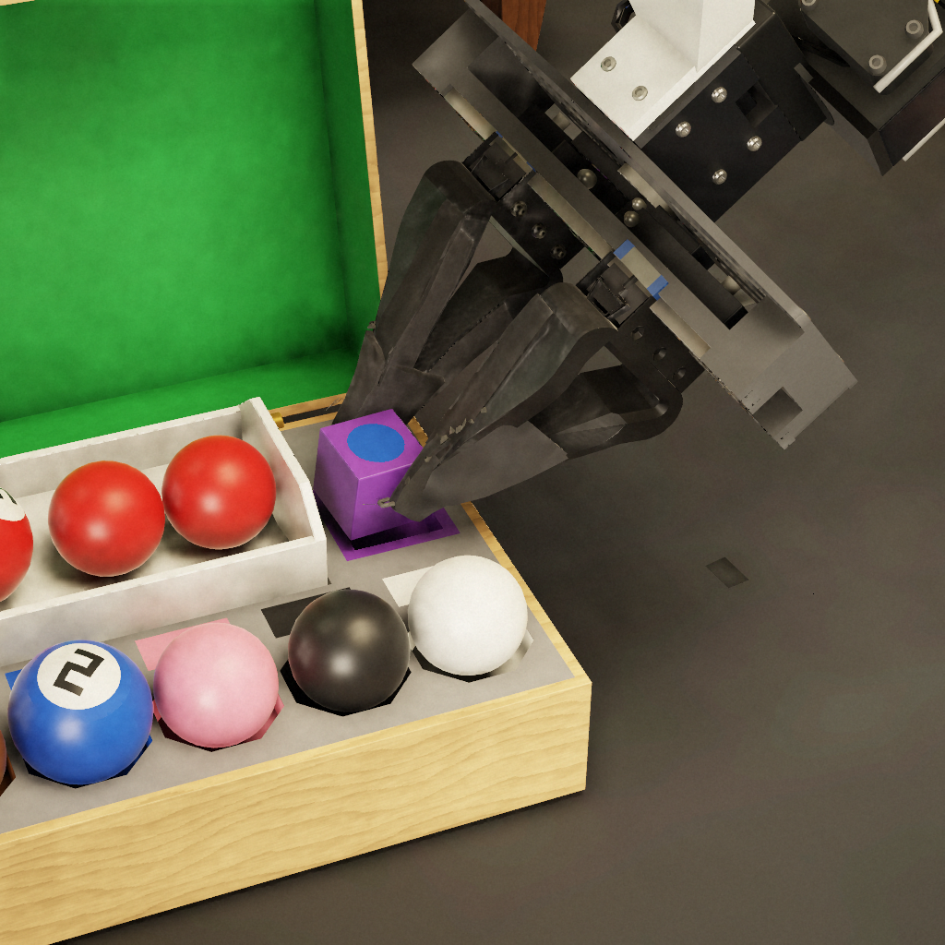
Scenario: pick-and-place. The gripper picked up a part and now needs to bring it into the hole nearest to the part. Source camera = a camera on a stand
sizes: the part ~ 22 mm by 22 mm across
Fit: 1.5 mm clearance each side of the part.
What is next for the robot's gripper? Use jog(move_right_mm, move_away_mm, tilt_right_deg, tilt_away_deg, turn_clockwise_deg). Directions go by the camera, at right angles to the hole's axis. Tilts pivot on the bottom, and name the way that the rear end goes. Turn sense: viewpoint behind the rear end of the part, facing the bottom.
jog(4.1, 2.7, -6, 5, 9)
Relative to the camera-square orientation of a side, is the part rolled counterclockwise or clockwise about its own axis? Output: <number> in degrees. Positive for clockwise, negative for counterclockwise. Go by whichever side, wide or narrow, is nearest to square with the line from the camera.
-34
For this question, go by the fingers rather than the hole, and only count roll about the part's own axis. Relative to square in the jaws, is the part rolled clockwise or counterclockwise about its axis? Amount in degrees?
2° clockwise
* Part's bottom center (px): (367, 504)
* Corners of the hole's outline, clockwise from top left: (323, 495), (410, 475), (443, 529), (354, 550)
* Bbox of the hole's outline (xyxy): [323, 475, 443, 550]
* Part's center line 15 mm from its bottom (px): (373, 462)
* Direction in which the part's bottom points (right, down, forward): [-0.13, 0.74, 0.66]
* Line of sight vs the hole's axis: 52°
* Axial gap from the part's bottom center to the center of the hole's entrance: 4.8 mm
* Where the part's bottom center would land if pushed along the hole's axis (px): (367, 518)
